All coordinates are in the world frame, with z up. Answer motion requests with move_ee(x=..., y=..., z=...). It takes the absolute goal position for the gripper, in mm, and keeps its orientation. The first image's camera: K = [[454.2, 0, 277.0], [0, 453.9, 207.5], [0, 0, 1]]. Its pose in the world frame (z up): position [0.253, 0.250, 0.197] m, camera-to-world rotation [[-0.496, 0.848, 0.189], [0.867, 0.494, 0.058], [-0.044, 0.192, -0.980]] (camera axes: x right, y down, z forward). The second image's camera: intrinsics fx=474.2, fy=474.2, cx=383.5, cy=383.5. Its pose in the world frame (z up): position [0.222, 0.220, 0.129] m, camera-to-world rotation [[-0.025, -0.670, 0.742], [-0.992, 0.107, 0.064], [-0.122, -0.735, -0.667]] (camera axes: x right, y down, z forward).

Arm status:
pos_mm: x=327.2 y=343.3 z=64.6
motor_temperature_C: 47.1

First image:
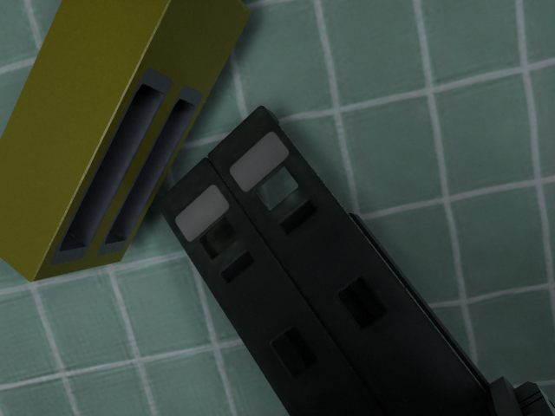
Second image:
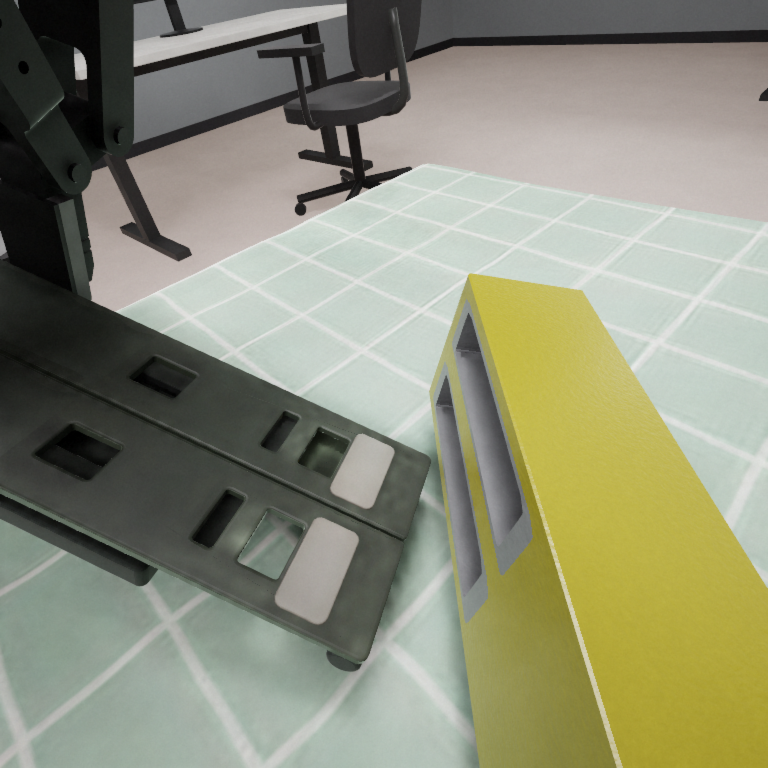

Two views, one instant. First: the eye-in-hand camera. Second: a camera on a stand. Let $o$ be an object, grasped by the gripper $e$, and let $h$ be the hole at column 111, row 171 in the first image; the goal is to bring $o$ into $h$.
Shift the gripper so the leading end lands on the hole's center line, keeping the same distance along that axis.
move_ee(x=342.9, y=332.2, z=100.3)
